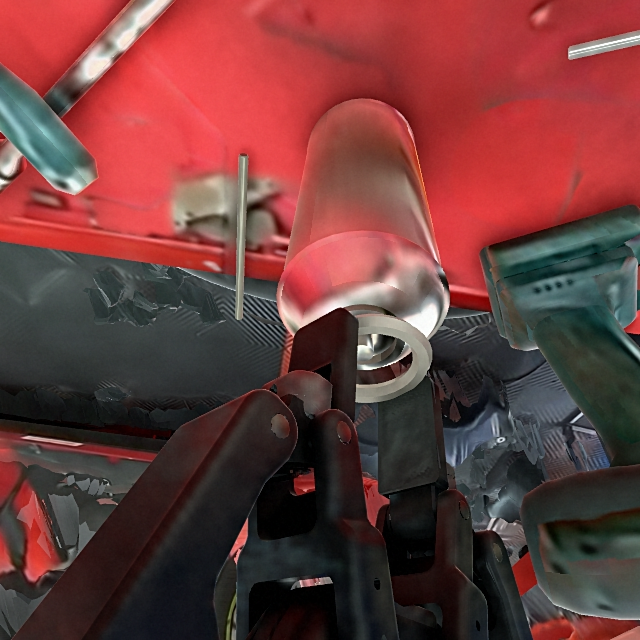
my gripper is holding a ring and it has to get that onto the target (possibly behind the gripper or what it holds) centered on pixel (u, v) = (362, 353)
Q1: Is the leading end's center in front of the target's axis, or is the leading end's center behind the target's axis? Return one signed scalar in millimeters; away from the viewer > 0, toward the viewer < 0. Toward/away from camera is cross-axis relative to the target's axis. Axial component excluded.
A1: -2.2
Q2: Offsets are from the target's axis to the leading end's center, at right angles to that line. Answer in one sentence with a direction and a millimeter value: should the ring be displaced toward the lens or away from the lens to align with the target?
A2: It should be displaced 2.2 mm away from the lens.
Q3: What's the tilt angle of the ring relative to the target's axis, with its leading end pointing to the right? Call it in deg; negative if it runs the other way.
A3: -3
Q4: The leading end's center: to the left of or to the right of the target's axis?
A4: Right
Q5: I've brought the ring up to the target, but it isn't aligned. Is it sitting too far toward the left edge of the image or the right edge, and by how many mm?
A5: The right edge, 2.2 mm
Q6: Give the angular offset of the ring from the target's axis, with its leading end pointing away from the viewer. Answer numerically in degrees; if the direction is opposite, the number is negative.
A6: -2
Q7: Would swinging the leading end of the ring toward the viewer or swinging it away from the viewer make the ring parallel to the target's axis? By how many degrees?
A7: 2° away
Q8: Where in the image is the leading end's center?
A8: (368,355)
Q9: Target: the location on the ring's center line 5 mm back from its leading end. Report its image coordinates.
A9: (369,366)
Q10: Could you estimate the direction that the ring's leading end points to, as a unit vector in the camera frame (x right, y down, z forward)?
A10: [0.00, -0.69, 0.72]
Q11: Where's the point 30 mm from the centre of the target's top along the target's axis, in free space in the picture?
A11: (362,426)
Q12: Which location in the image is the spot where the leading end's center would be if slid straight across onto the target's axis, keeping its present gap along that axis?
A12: (362,359)
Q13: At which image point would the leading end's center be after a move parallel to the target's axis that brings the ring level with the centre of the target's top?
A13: (368,349)
